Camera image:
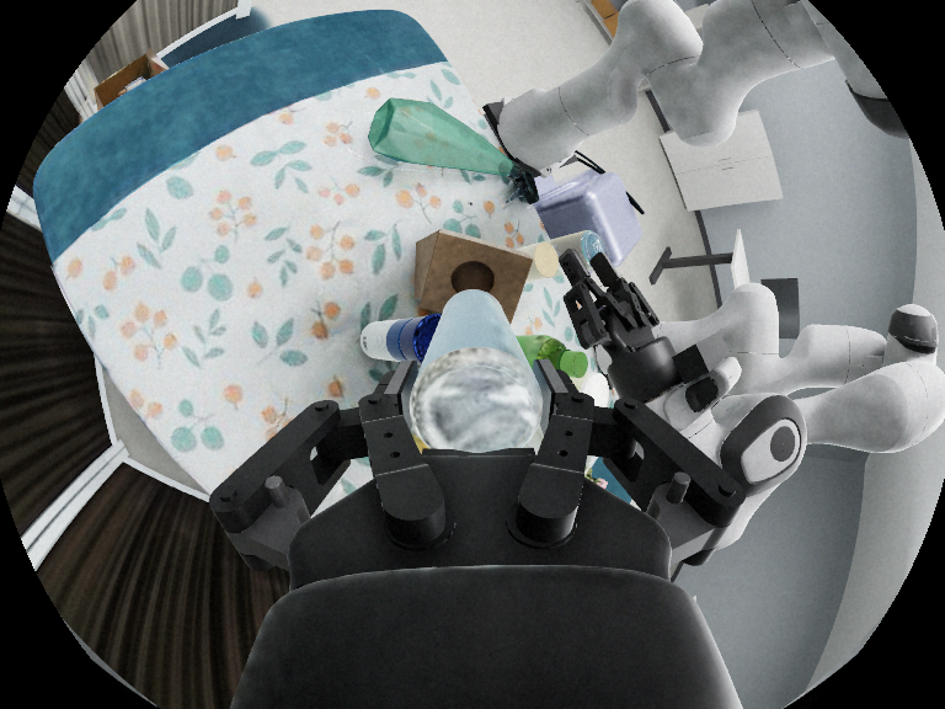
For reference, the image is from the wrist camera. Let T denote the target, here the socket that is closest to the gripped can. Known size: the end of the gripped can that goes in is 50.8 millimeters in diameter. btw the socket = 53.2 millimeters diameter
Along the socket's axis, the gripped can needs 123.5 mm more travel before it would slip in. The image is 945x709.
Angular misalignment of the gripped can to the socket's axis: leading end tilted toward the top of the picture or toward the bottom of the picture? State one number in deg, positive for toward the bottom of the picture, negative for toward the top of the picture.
6
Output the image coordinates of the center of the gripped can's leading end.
(473, 320)
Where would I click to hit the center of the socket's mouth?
(472, 283)
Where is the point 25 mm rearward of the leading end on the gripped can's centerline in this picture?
(473, 328)
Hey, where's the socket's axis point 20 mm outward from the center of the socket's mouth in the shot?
(472, 287)
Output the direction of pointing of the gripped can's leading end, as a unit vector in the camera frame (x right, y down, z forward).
[-0.01, -0.35, 0.94]
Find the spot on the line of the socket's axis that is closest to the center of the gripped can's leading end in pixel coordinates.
(473, 320)
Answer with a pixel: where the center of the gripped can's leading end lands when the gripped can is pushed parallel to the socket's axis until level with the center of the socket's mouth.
(472, 283)
